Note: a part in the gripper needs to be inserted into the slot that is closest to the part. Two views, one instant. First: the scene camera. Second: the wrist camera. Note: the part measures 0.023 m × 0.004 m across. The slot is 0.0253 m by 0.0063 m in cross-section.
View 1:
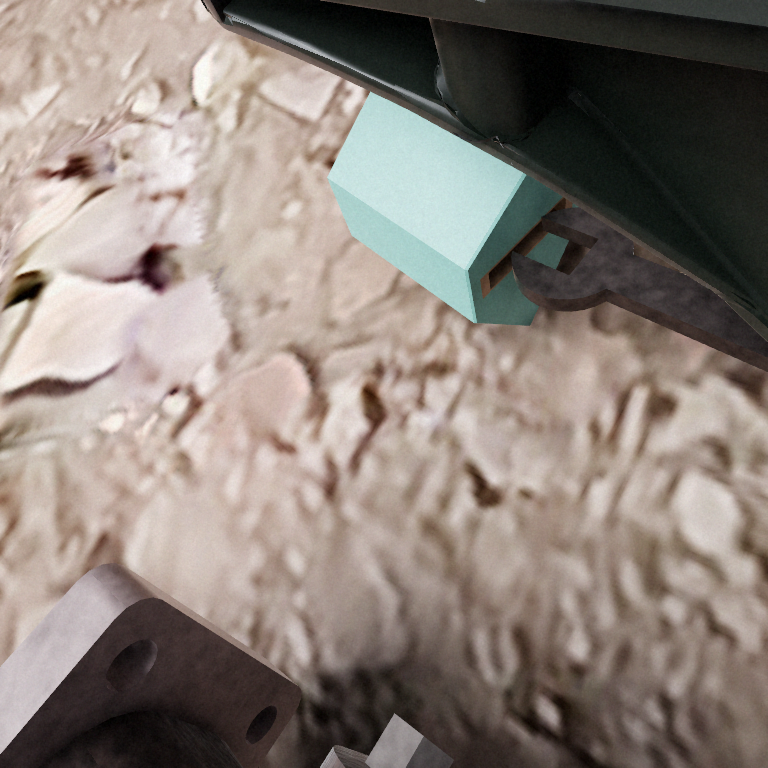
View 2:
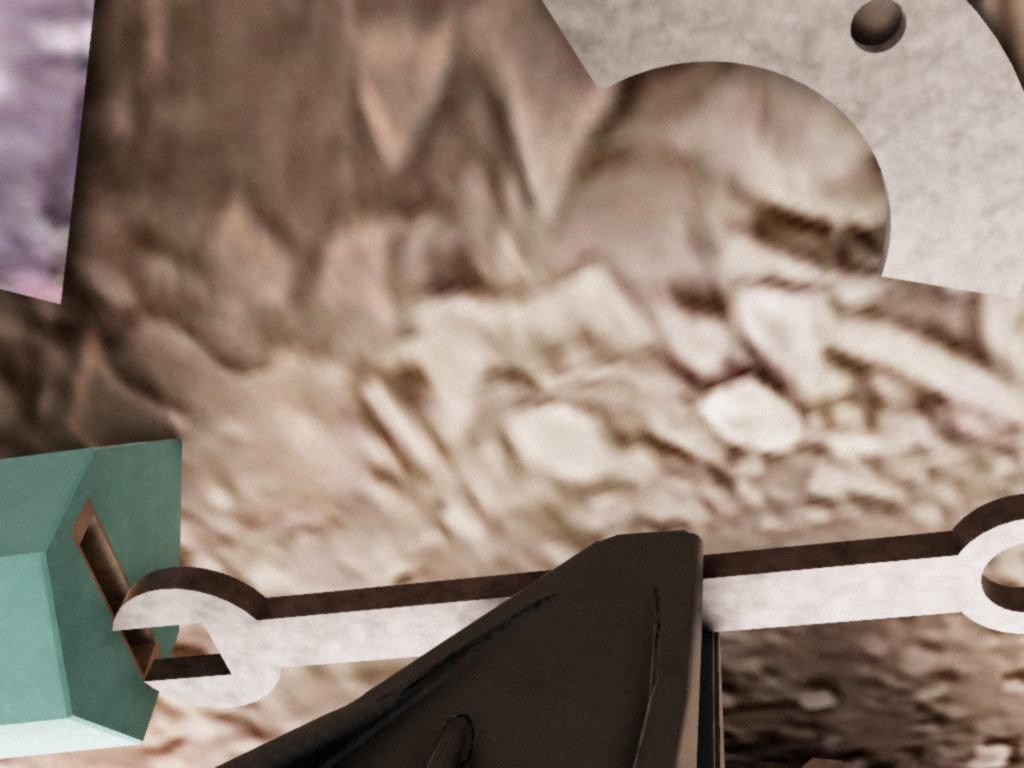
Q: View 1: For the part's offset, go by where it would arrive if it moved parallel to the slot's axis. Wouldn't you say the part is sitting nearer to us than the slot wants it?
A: Yes
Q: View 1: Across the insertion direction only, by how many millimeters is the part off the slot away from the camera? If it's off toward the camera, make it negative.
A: -7.2 mm
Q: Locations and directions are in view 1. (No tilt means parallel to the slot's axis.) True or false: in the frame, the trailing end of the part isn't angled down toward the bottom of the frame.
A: True
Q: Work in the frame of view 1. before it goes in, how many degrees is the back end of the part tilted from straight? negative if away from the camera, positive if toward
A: +3°
